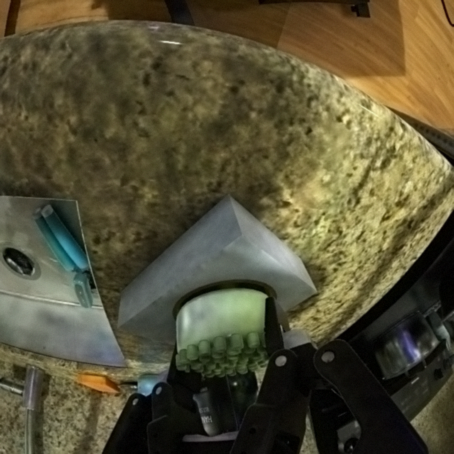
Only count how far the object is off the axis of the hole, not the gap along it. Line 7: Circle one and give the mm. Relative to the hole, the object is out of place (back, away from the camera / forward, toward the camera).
Forward, toward the camera, 2.5 mm

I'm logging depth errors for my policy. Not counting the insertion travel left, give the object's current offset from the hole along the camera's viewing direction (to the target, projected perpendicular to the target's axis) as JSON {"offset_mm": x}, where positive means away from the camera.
{"offset_mm": -2.5}

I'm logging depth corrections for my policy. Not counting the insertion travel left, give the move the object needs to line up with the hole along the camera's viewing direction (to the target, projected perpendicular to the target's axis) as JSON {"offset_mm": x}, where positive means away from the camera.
{"offset_mm": 2.5}

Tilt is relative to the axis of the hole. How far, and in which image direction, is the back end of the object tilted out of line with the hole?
2° to the left

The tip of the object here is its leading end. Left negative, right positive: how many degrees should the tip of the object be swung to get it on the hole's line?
-2°

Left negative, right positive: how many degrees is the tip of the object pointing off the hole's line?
2°
